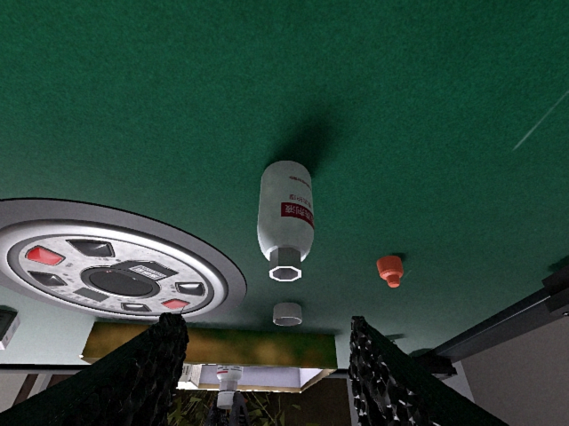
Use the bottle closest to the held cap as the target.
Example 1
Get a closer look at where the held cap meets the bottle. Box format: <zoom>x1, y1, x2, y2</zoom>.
<zoom>190, 326, 290, 426</zoom>
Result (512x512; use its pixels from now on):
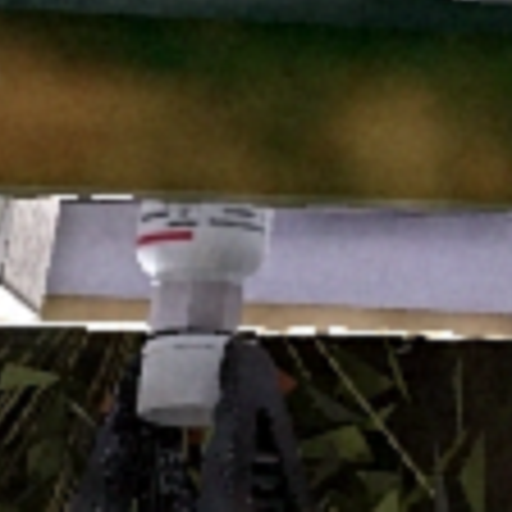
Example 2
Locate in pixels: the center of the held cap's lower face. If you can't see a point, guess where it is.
(201, 347)
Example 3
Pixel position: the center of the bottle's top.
(192, 334)
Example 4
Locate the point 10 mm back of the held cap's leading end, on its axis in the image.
(196, 392)
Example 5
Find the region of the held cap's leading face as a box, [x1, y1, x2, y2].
[144, 333, 258, 361]
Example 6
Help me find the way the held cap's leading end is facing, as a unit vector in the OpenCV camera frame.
[-0.01, -0.71, 0.70]
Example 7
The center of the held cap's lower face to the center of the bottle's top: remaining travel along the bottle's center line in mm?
3.2 mm
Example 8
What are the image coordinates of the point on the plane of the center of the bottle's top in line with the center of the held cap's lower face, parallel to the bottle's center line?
(203, 333)
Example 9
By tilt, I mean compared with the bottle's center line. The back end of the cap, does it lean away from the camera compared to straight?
No
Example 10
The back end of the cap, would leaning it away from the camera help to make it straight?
Yes
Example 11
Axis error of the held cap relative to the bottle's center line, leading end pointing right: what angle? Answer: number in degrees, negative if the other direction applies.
0
